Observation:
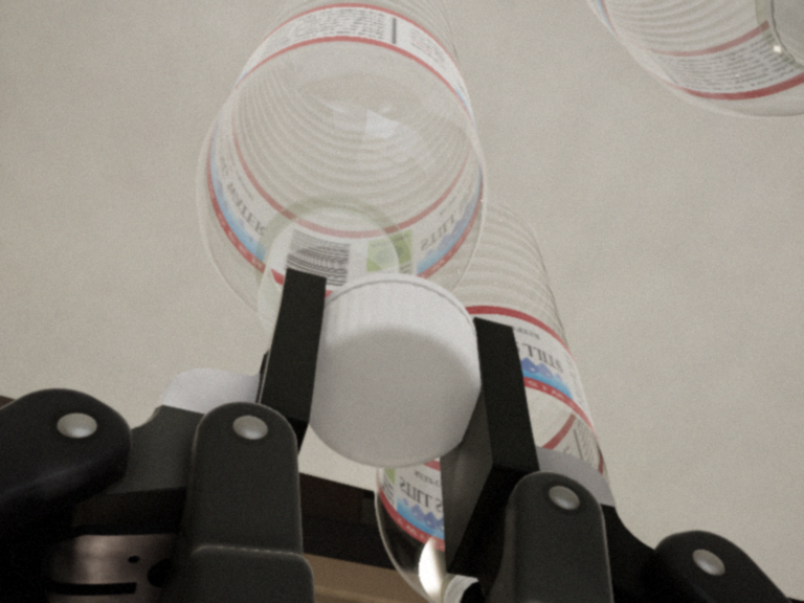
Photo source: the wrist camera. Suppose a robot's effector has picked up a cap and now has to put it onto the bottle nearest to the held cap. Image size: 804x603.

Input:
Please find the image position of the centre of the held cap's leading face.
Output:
(391, 347)
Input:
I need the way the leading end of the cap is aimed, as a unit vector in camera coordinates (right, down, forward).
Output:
[0.00, -0.51, 0.86]
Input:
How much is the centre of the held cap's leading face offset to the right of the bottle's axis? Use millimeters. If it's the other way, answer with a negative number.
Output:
11.4
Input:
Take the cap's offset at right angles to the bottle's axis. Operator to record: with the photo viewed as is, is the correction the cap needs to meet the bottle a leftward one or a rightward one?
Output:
Leftward
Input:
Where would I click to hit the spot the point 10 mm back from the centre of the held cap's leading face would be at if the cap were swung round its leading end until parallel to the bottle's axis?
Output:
(391, 382)
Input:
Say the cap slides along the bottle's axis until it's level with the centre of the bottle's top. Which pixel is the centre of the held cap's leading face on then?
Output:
(393, 279)
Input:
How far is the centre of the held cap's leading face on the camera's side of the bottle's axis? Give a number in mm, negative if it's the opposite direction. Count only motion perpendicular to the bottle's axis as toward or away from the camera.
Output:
-0.9
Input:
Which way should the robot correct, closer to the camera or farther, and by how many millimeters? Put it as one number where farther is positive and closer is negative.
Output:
-0.9 mm
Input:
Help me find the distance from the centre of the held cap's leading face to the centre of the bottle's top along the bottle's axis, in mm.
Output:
23.1 mm
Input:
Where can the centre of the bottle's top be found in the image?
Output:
(333, 270)
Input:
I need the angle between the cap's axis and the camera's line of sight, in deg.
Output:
34°
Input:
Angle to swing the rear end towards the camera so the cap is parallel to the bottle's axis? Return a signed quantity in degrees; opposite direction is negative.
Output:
0
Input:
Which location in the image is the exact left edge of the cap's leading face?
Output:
(306, 340)
